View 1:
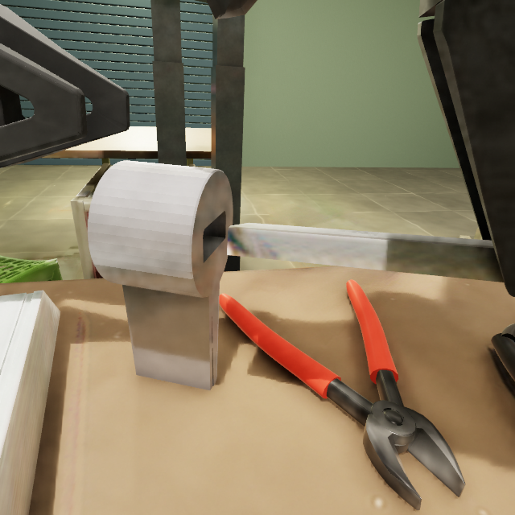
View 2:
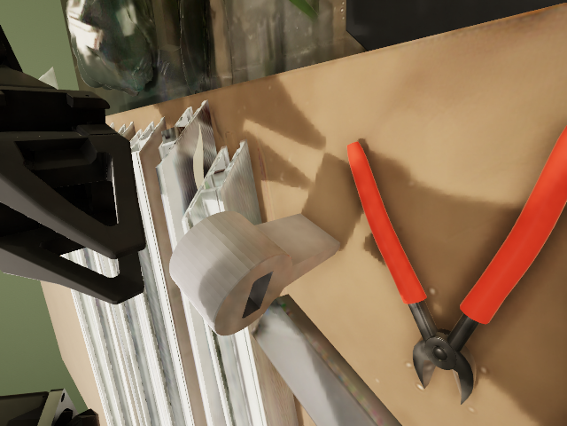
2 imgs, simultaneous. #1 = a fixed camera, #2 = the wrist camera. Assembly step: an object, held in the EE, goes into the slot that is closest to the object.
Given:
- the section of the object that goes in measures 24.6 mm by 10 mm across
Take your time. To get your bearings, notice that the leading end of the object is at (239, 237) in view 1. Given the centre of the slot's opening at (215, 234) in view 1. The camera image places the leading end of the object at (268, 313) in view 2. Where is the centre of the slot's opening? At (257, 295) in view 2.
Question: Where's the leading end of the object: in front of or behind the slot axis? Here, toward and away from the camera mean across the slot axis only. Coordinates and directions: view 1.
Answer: in front
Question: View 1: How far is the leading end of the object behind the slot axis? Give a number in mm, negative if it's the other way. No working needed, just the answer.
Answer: -2.2
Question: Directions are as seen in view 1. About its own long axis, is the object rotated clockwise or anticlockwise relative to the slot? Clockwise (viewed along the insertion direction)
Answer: clockwise
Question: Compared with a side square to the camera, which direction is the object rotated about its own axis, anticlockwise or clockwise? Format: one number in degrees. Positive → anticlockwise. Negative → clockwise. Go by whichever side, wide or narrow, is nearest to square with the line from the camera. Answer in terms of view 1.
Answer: 7
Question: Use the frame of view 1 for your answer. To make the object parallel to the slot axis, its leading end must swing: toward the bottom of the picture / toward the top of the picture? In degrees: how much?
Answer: 2° up
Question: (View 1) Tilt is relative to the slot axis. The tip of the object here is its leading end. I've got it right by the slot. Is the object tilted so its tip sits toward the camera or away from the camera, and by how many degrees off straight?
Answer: Tip away from the camera, 5°
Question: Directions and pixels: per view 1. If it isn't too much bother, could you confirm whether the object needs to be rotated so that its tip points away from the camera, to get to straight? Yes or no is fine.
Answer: No
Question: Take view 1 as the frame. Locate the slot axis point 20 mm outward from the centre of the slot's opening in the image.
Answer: (265, 241)
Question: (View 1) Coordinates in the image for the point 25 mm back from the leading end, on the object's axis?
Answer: (304, 242)
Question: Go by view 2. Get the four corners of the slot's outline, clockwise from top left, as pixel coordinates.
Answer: (253, 280), (273, 270), (259, 308), (241, 320)
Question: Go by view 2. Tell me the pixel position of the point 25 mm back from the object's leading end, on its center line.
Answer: (304, 359)
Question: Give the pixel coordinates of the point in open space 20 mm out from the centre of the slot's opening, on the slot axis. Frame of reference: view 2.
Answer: (286, 325)
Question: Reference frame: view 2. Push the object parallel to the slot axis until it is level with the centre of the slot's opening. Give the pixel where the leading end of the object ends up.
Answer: (254, 299)
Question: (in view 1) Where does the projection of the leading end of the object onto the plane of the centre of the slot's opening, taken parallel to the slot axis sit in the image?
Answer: (213, 234)
